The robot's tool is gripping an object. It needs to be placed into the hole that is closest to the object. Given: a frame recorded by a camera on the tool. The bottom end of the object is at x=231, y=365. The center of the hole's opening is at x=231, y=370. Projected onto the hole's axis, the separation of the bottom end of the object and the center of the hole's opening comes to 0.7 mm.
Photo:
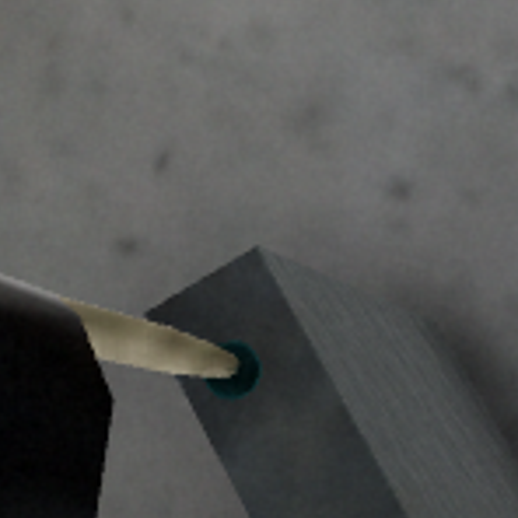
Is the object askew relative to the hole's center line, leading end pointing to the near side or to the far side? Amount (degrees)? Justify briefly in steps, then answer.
Leading end at x=231, y=365
20 mm back along its center line: x=144, y=344
If it were straight, that would be at x=160, y=341
The difference has a component of 14.1 px to the far side
At about 8.44 px/mm, that's 14.1 / 8.44 = 1.7 mm
Its back end leans asin(1.7 / 20) = 5° that way, so its leading end points to the near side
Final answer: 5° to the near side
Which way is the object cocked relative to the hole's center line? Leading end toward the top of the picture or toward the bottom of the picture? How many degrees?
2° up
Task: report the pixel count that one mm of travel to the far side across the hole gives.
8.2
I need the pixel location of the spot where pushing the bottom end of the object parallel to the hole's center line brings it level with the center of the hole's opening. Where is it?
x=233, y=366
